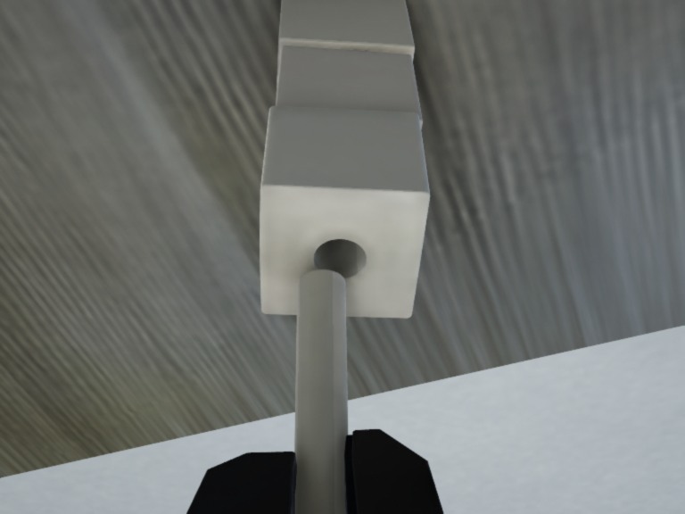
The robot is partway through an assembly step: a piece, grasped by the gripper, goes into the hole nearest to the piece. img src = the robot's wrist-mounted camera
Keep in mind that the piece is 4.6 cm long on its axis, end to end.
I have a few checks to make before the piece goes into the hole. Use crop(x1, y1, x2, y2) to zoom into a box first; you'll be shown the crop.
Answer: crop(240, 190, 510, 460)
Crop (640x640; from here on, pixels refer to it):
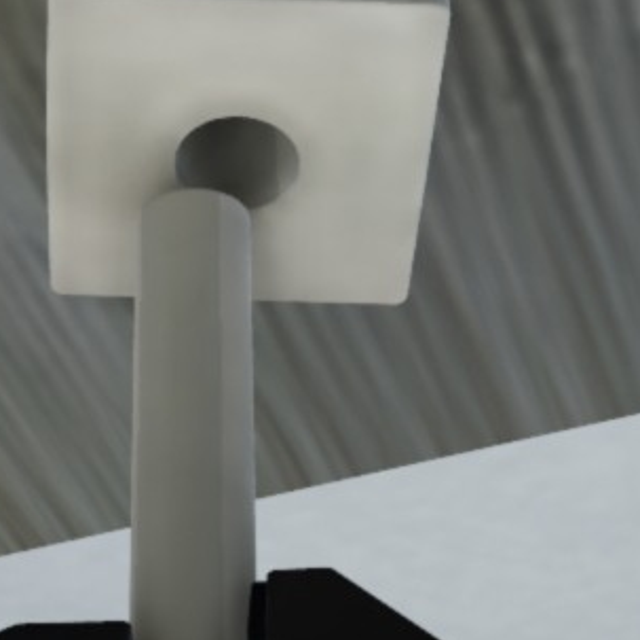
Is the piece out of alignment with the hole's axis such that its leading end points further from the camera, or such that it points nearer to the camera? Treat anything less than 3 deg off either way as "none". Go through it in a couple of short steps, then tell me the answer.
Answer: If it were straight, the piece would be seen about 43° from end-on
It's seen about 60° from end-on
Its rear end leans 60 - 43 = 17° further from the camera, so its leading end points nearer to the camera
Final answer: Nearer
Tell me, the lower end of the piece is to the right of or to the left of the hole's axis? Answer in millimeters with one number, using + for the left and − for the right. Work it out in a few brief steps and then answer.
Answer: Leading end at (192, 214), hole at (237, 165)
Gap along the axis ≈ 2.1 mm
Pushed straight in, it lands at (193, 195)
Its miss has a component of 44.4 px to the left
Scale that way ≈ 13.07 px/mm
Offset = 44.4 / 13.07 = 3.4 mm
Final answer: 3.4
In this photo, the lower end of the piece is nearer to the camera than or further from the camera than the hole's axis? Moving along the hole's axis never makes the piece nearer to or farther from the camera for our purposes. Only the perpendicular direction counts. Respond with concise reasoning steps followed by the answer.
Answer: Leading end at (192, 214), hole at (237, 165)
Gap along the axis ≈ 2.1 mm
Pushed straight in, it lands at (193, 195)
Its miss has a component of 29.6 px further from the camera
Scale that way ≈ 9.77 px/mm
Offset = 29.6 / 9.77 = 3.0 mm
Final answer: Further
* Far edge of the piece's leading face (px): (193, 242)
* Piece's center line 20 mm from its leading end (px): (193, 459)
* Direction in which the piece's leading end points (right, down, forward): [-0.01, -0.85, 0.53]
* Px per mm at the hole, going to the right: 13.2
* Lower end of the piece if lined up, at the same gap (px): (237, 184)
